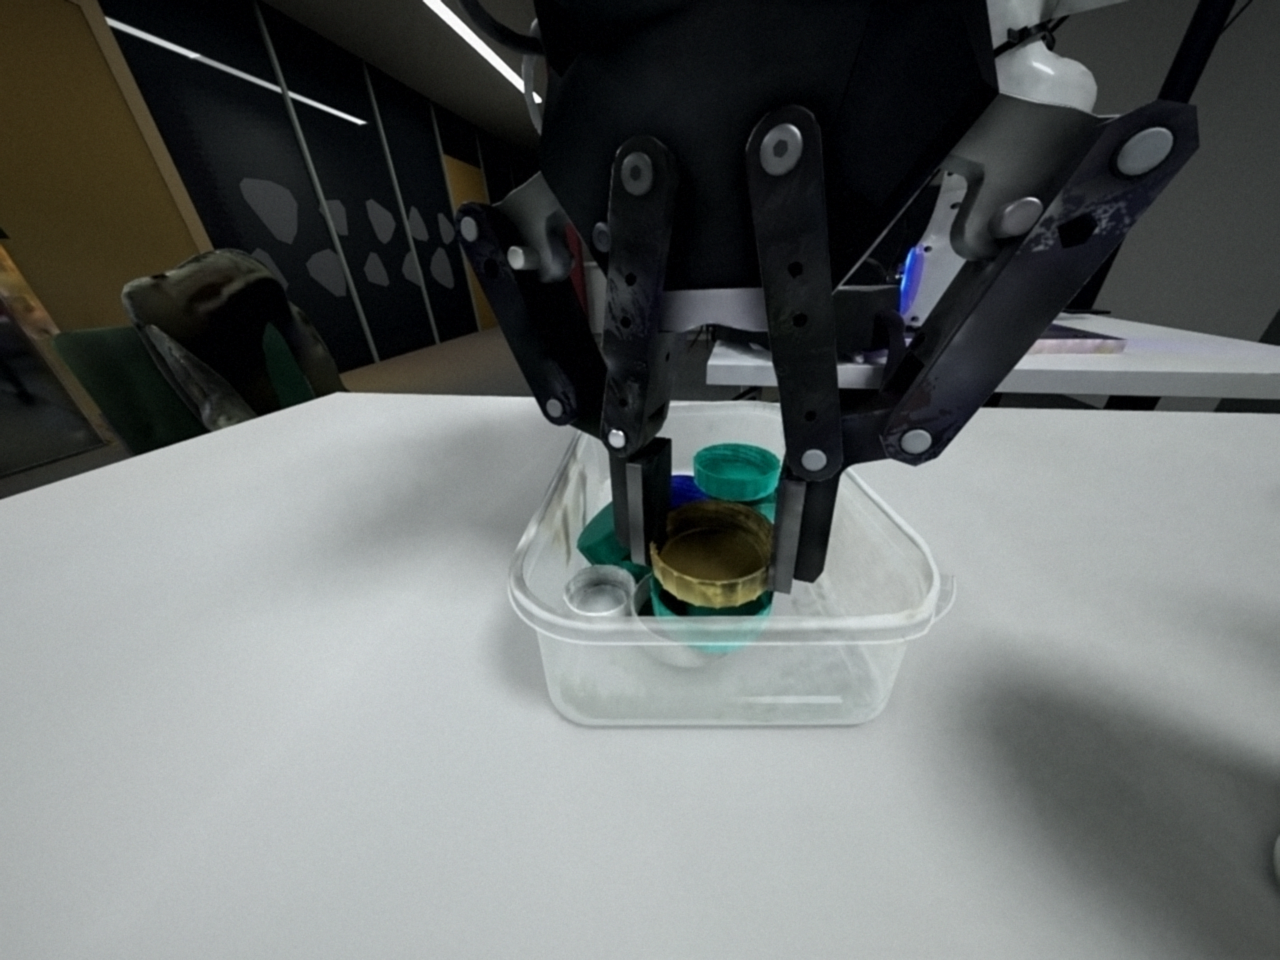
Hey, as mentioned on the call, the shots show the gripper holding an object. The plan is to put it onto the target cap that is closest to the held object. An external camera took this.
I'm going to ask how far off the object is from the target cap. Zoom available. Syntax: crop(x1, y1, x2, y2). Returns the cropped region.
crop(590, 470, 820, 700)
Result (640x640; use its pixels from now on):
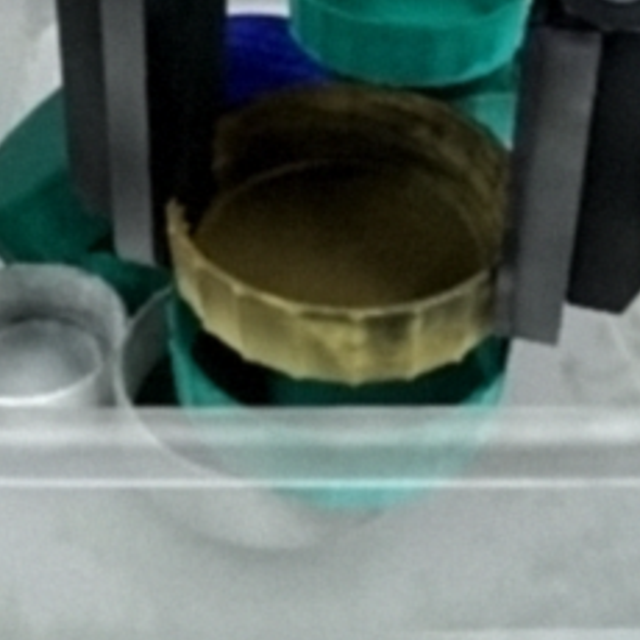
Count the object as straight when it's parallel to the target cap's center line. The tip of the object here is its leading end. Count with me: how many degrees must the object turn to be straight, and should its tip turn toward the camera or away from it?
5 degrees, toward the camera.
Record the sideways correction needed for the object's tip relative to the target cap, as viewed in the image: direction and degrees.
Left, 2°
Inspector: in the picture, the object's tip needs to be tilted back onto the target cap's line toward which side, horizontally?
Left
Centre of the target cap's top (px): [338, 309]
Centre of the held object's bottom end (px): [341, 255]
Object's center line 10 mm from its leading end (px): [341, 190]
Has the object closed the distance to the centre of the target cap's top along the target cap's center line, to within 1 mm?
No
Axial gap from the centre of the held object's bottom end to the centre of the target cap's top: 8 mm
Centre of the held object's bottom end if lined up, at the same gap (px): [341, 255]
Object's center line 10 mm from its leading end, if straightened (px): [344, 186]
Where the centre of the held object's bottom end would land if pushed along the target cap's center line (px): [338, 310]
